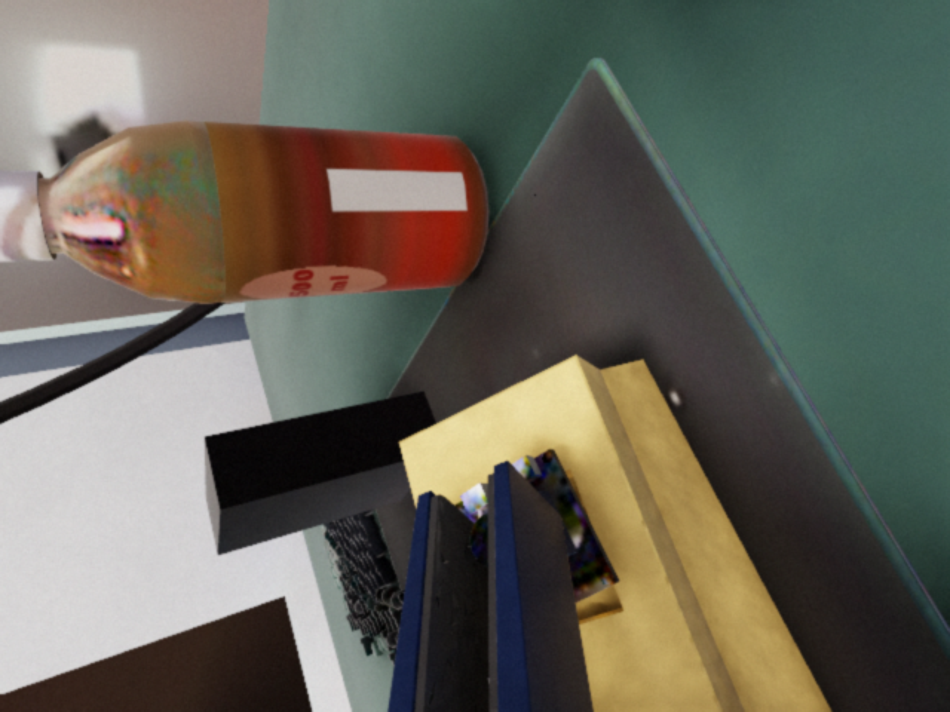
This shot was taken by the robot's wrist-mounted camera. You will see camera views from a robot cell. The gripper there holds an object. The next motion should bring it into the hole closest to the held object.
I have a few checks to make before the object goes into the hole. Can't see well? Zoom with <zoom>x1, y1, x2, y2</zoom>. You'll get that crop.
<zoom>400, 330, 770, 700</zoom>
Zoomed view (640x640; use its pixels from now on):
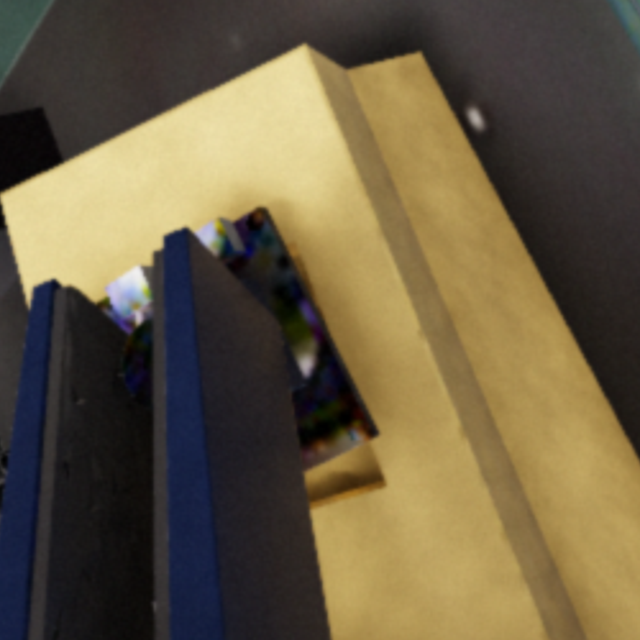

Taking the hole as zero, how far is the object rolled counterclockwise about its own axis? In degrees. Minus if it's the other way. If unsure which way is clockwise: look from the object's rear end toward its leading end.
7

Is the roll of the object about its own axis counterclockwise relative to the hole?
Yes

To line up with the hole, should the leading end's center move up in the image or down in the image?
Down

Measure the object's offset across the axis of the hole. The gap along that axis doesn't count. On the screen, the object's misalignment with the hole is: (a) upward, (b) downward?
(a) upward

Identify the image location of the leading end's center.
[221, 369]

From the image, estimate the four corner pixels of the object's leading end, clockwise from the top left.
[87, 313], [266, 207], [380, 435], [174, 535]

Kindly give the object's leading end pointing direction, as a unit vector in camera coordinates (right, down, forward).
[0.48, 0.23, 0.85]

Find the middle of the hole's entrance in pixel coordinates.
[232, 395]

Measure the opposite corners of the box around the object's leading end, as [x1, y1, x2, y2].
[87, 207, 380, 535]

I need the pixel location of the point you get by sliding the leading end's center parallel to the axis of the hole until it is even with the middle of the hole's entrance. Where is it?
[231, 367]

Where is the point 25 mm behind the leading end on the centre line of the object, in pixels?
[148, 375]

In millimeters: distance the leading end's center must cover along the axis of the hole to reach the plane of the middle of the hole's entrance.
4.1 mm

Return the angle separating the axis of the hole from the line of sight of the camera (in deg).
24°
